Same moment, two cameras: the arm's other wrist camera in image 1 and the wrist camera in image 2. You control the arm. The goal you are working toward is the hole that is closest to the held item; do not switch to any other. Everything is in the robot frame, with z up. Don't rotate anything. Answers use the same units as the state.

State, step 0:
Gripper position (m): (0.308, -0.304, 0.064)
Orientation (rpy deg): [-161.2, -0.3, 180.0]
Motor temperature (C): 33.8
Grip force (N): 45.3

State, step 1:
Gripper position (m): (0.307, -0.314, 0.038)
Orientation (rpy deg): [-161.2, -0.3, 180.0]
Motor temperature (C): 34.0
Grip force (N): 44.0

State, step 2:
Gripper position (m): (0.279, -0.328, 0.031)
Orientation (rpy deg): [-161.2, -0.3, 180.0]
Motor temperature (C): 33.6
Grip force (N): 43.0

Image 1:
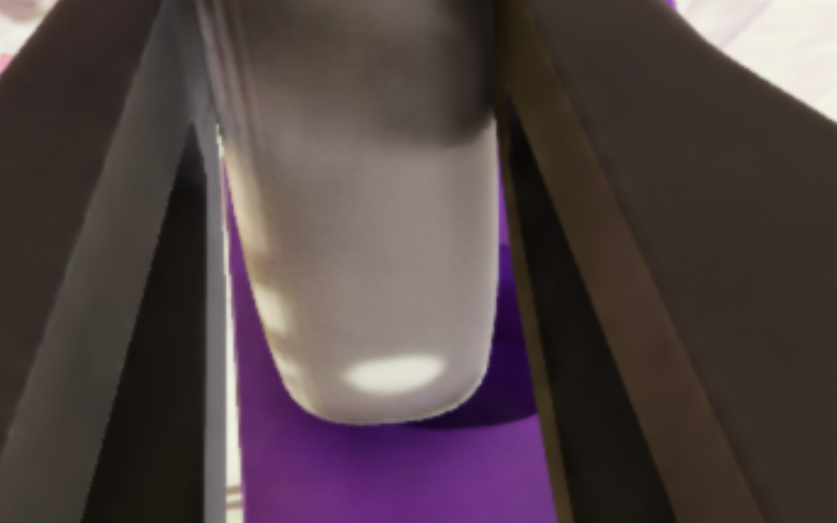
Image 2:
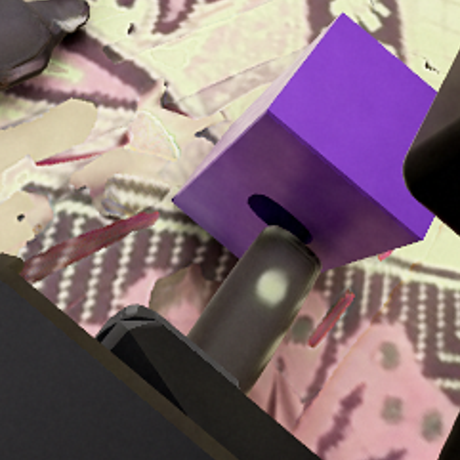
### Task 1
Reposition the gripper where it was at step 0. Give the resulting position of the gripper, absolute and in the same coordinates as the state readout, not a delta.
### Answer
(0.308, -0.304, 0.064)
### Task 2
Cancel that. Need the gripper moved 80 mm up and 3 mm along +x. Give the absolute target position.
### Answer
(0.282, -0.328, 0.111)
